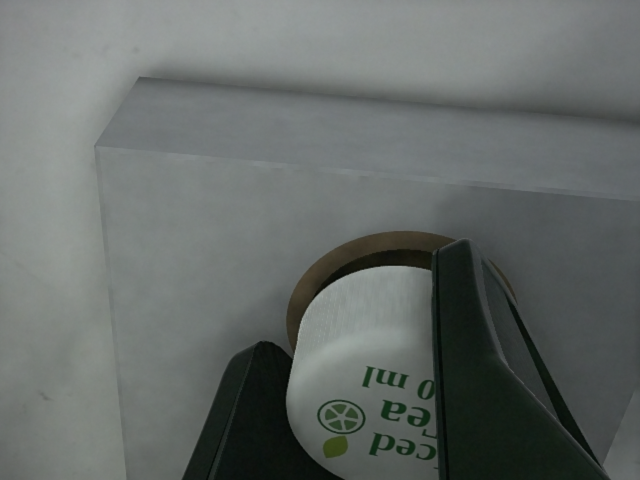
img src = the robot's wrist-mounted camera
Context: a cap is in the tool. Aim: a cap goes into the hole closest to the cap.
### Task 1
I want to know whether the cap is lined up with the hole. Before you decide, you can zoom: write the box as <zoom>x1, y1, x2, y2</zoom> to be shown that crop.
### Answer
<zoom>140, 130, 490, 480</zoom>
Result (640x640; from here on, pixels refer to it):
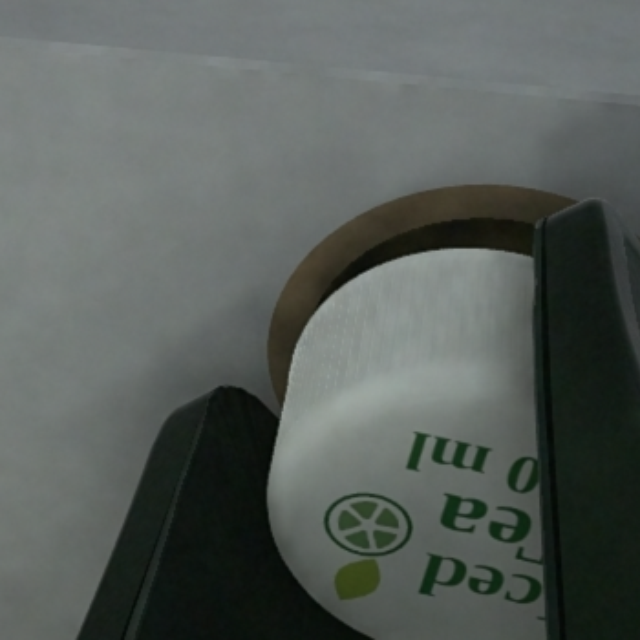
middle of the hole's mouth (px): (477, 361)
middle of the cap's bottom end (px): (473, 399)
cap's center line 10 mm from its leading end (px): (467, 485)
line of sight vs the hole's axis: 40°
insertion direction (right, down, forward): [0.05, -0.55, 0.83]
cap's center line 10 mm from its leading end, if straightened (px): (477, 486)
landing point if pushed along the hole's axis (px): (469, 320)

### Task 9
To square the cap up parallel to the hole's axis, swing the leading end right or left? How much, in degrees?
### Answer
4° left

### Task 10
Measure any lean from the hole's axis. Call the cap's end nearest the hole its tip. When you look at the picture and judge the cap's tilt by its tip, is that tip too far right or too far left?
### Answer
The tip is too far right.

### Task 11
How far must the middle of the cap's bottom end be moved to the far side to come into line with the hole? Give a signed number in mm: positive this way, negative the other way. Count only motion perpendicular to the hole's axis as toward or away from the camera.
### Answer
5

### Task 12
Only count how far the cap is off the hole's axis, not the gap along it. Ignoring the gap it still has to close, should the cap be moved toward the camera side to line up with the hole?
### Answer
No
